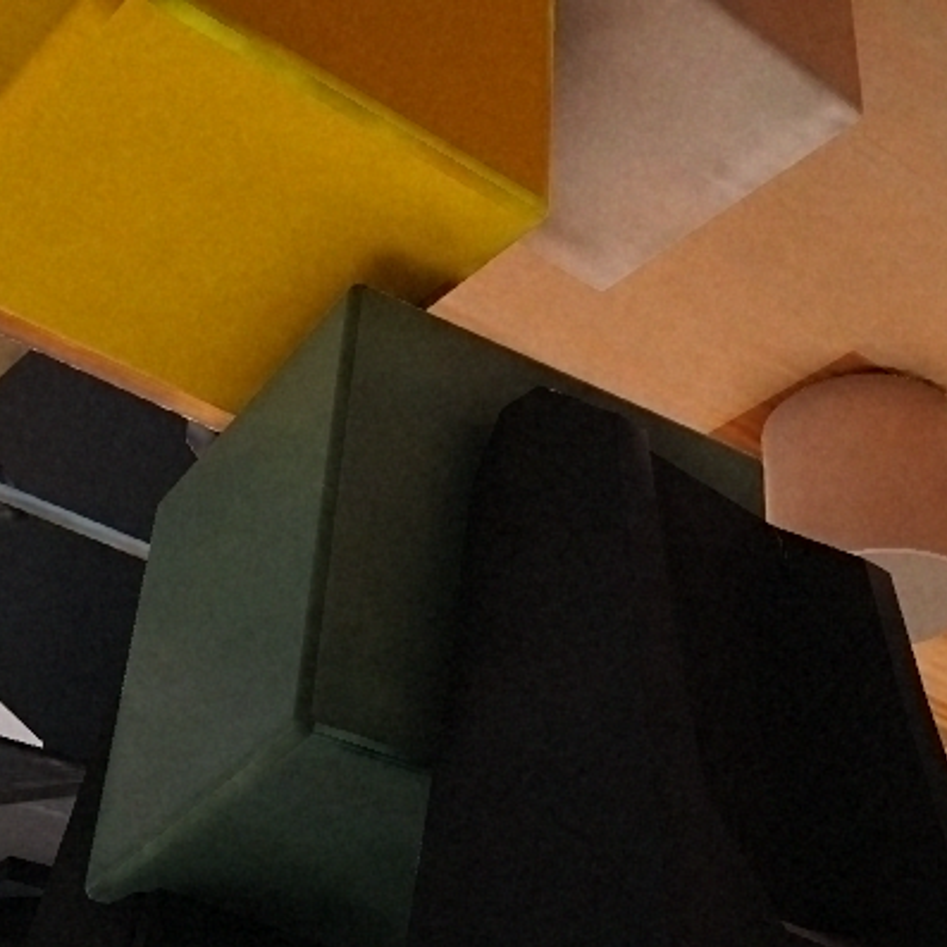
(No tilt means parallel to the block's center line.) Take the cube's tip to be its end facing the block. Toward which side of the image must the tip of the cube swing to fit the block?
Left
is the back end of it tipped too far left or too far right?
left
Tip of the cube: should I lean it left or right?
Left.
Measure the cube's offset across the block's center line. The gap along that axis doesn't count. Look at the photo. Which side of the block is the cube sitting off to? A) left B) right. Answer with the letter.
A
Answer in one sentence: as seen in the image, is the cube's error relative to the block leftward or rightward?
Its error is leftward.
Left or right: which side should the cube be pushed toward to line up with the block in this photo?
right
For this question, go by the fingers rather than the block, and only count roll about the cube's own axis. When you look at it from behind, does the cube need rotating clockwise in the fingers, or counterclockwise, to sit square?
clockwise
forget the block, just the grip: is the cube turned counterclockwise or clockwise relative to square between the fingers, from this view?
counterclockwise
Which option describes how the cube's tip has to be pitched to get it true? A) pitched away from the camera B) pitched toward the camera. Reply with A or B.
B
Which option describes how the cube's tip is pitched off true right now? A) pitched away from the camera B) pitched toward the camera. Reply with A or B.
A
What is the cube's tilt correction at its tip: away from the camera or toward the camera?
The tip needs 2° toward the camera.
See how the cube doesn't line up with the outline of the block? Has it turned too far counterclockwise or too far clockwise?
counterclockwise
